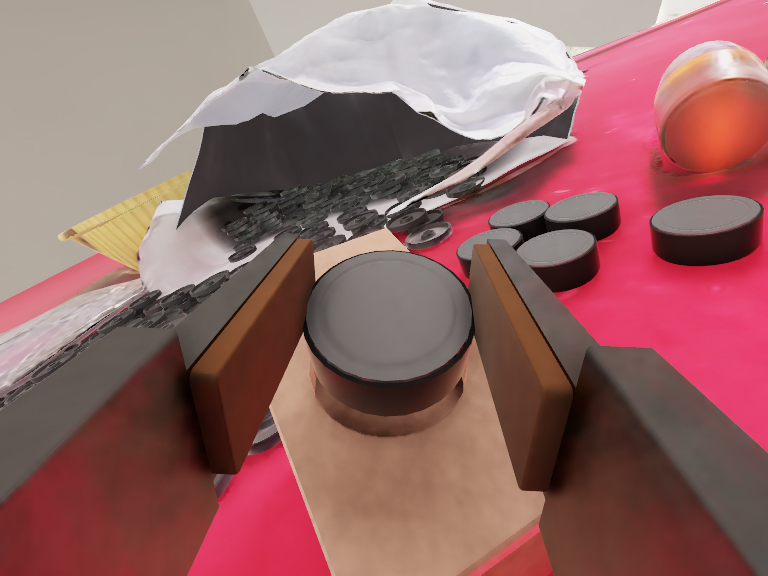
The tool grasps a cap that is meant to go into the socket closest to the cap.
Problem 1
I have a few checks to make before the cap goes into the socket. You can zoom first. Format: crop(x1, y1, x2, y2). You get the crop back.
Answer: crop(220, 250, 480, 510)
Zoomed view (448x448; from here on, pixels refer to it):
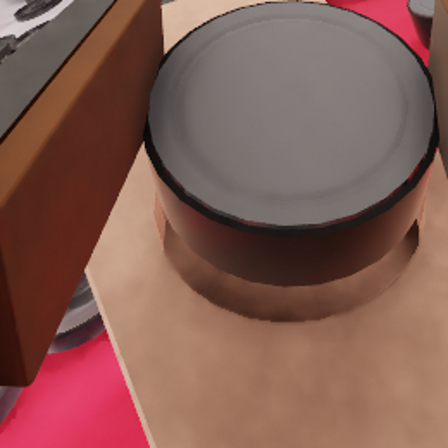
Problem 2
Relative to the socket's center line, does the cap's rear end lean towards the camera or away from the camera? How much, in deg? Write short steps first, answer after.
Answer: If it were straight, the cap would be seen about 38° from end-on
It's seen about 34° from end-on
Its rear end leans 38 - 34 = 4° towards the camera, so its leading end points away from the camera
Final answer: 4 degrees towards
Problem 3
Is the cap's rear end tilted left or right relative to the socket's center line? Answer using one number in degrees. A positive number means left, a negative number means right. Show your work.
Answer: Leading end at (291, 165)
10 mm back along its center line: (290, 119)
If it were straight, that would be at (289, 114)
The difference has a component of 1.6 px right
At about 8.31 px/mm, that's 1.6 / 8.31 = 0.2 mm
Its rear end leans asin(0.2 / 10) = 1° that way, so its leading end points left
Final answer: -1
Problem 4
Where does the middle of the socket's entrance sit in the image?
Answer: (289, 192)
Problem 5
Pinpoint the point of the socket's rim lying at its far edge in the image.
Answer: (285, 94)
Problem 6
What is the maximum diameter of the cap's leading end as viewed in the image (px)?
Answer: 263
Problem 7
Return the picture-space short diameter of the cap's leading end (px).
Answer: 222
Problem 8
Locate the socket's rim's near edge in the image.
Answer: (294, 322)
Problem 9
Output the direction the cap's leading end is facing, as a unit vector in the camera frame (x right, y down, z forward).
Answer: [0.01, 0.67, 0.74]
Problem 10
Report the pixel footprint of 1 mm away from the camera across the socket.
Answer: 6.0
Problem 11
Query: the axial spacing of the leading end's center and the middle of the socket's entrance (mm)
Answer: 6.4
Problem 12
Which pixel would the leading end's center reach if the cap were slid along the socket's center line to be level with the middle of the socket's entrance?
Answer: (292, 194)
